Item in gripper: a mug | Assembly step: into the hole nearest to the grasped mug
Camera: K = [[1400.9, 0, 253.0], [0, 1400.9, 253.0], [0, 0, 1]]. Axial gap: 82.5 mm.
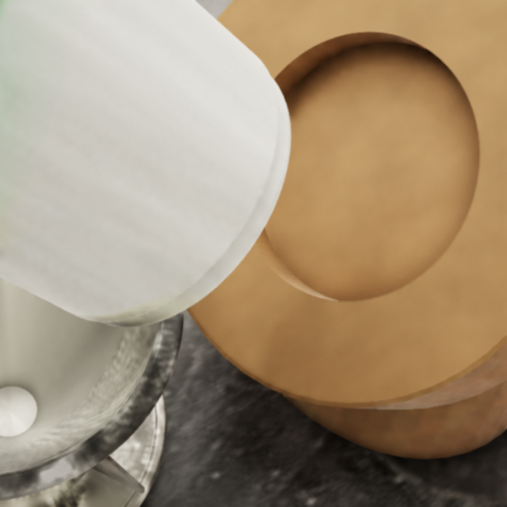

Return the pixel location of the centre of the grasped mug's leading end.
x=176, y=192

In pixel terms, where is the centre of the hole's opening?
x=352, y=165

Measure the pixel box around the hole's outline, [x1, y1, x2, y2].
[237, 32, 479, 300]

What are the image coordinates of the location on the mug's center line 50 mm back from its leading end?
x=26, y=89

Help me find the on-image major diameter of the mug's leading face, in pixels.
298 px

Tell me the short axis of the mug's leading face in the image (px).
179 px

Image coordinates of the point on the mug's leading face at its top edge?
x=246, y=65

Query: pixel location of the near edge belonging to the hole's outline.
x=473, y=200

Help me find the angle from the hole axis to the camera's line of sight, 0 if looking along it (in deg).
29.0°

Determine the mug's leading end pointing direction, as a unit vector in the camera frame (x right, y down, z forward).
[0.62, 0.43, 0.66]

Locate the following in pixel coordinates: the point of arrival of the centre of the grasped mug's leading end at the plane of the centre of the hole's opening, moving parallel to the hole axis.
x=334, y=234

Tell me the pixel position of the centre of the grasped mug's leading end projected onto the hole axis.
x=197, y=110

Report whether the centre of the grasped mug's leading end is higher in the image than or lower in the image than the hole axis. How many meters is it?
lower, 0.0207 m

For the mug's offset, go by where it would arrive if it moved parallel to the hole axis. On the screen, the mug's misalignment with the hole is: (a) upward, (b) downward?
(b) downward

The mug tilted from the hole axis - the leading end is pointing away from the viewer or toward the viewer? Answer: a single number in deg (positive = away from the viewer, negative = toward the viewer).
-16.4

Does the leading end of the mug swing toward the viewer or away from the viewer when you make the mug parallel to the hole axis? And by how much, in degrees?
away, 16.4°

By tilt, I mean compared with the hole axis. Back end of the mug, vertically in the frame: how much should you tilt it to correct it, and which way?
15.1°, down

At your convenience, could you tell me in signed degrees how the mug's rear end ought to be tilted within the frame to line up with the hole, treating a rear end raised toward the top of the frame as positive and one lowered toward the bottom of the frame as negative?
-15.1°
